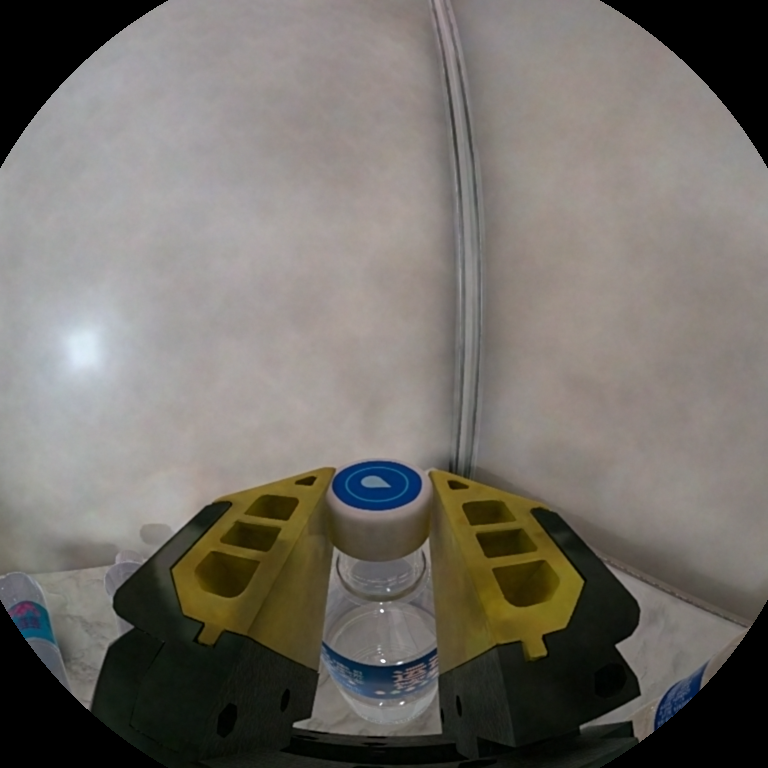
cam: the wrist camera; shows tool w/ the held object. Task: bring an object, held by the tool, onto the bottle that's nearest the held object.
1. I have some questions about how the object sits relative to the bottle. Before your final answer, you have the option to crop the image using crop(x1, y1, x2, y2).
crop(290, 440, 430, 580)
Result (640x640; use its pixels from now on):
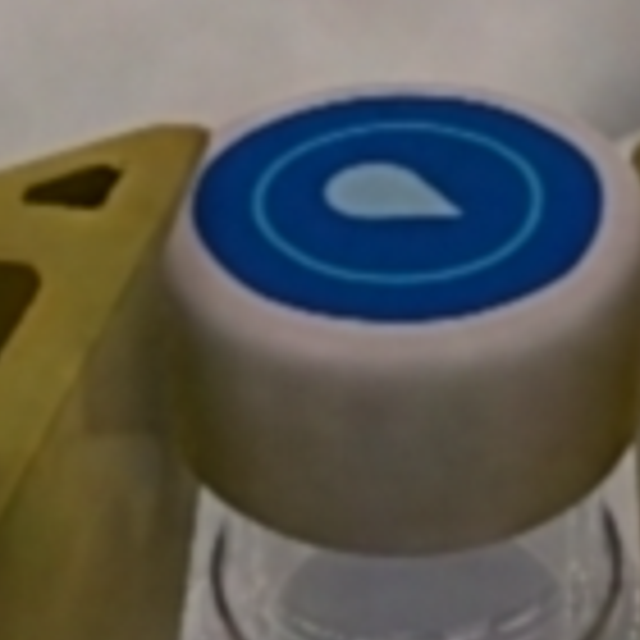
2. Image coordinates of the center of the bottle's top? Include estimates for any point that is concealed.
(408, 427)
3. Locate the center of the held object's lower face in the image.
(404, 385)
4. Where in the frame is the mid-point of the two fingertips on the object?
(405, 198)
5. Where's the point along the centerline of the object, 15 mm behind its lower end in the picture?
(397, 198)
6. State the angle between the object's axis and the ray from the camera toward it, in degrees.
48°
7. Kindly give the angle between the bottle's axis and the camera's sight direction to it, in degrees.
46°
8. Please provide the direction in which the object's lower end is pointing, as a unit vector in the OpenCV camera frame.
[0.02, 0.96, 0.27]
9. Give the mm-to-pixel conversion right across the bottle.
14.7
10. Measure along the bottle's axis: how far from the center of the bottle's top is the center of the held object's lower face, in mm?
5.8 mm
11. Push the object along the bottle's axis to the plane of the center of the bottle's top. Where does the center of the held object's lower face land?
(407, 446)
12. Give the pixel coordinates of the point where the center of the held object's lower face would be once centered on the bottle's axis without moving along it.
(405, 366)
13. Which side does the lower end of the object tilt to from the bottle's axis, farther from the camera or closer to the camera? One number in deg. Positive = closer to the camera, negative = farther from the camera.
1
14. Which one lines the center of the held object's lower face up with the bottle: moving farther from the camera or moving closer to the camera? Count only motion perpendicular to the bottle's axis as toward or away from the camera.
farther
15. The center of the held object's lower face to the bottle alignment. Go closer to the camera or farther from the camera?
farther
